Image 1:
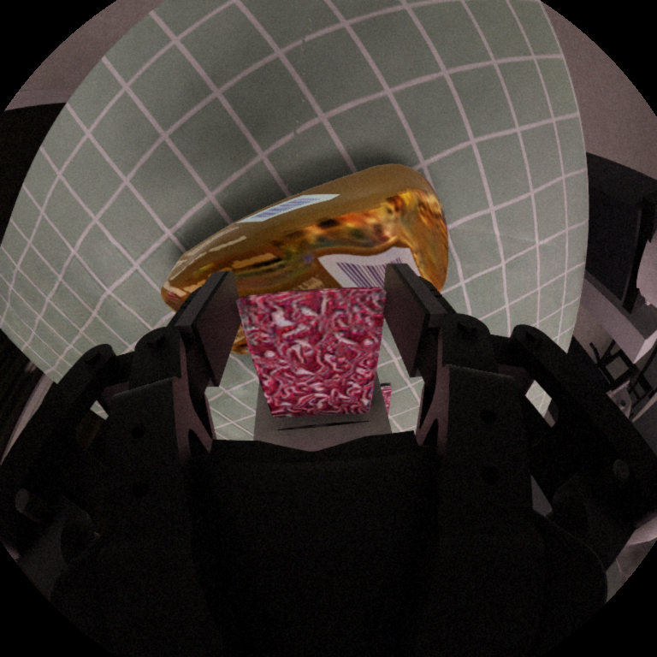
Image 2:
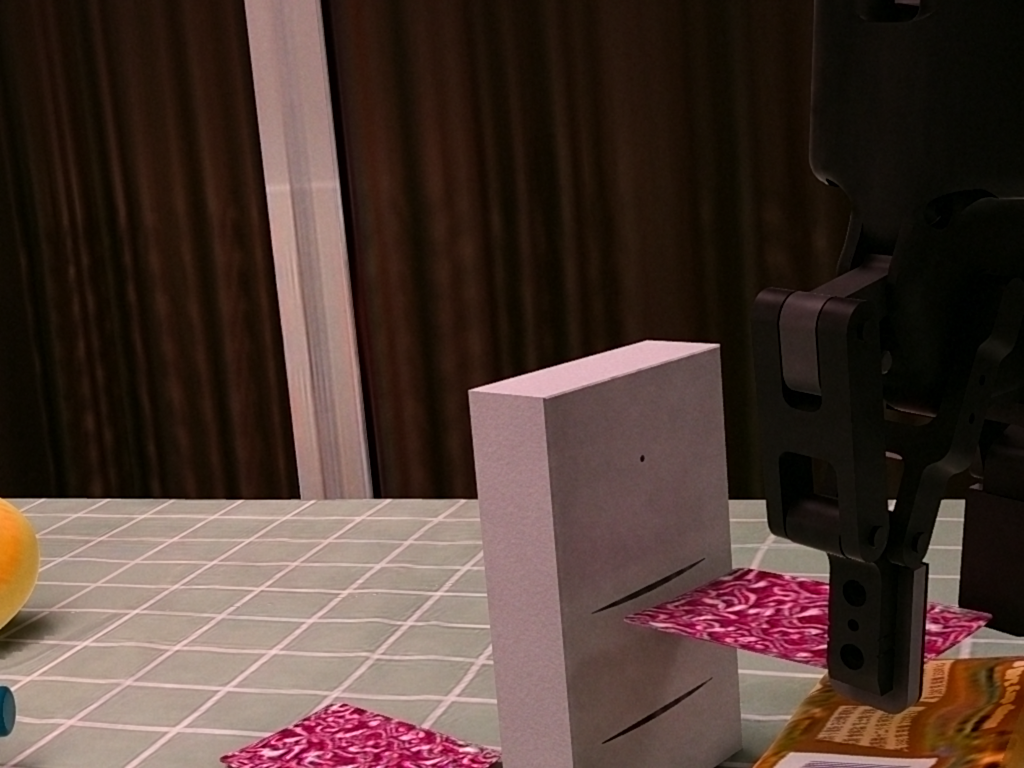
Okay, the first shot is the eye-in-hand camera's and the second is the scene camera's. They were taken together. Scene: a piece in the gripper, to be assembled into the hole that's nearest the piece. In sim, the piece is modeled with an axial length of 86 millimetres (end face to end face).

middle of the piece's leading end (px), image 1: (321, 416)
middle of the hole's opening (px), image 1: (322, 425)
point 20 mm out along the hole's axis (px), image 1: (319, 408)
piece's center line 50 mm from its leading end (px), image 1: (315, 359)
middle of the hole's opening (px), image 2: (651, 587)
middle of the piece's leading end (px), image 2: (680, 593)
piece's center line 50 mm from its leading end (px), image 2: (823, 623)
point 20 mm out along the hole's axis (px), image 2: (705, 598)
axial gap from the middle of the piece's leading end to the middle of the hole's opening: 11.3 mm
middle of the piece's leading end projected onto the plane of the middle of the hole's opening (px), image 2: (650, 587)
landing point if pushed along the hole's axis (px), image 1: (323, 425)
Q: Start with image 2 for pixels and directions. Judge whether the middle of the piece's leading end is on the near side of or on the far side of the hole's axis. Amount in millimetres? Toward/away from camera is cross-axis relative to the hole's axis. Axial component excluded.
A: near side, 0.2 mm
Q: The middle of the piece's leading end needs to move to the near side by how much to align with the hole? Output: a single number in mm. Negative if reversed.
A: -0.2
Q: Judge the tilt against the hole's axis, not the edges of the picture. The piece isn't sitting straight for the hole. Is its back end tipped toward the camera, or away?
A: Toward
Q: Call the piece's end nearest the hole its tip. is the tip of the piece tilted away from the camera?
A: yes
